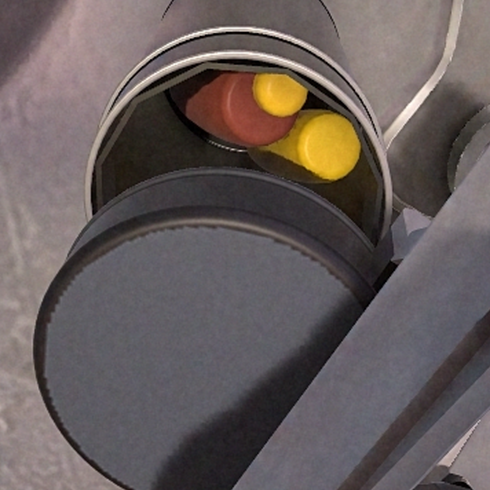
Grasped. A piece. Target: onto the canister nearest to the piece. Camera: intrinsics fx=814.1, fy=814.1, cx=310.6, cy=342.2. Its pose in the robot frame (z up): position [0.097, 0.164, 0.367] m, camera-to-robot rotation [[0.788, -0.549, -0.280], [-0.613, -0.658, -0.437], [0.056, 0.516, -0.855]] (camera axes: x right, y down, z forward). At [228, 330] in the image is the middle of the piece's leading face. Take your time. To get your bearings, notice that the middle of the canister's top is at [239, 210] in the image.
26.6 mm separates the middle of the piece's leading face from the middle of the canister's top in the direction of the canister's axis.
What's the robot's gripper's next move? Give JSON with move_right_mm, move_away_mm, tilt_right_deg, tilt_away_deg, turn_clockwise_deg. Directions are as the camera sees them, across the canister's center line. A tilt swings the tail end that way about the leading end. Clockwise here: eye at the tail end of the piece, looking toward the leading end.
{"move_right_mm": 1.1, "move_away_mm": -20.4, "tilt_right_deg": 5, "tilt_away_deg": -1, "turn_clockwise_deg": 0}

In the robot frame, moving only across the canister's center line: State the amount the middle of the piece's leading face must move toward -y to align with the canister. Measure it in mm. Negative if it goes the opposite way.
-14.1

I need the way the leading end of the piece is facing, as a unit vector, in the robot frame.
[0.07, -0.05, -1.00]

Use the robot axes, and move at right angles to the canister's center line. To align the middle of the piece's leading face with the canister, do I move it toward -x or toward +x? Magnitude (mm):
14.8 mm +x

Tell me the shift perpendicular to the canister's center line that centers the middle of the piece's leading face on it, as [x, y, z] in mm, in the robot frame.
[14.8, 14.1, 0.0]

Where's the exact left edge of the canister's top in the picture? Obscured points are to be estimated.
[81, 199]

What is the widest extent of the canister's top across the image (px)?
312

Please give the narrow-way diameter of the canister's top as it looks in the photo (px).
288

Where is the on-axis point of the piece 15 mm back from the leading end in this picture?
[220, 363]

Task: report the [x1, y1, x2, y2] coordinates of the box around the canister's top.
[83, 53, 390, 342]

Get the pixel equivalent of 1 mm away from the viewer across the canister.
3.6

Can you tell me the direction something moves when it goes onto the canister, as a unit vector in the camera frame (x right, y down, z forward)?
[-0.06, -0.52, 0.85]

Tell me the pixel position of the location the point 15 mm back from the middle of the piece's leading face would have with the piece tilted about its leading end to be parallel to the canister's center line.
[226, 363]

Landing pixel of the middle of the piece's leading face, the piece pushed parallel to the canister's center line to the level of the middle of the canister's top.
[231, 281]
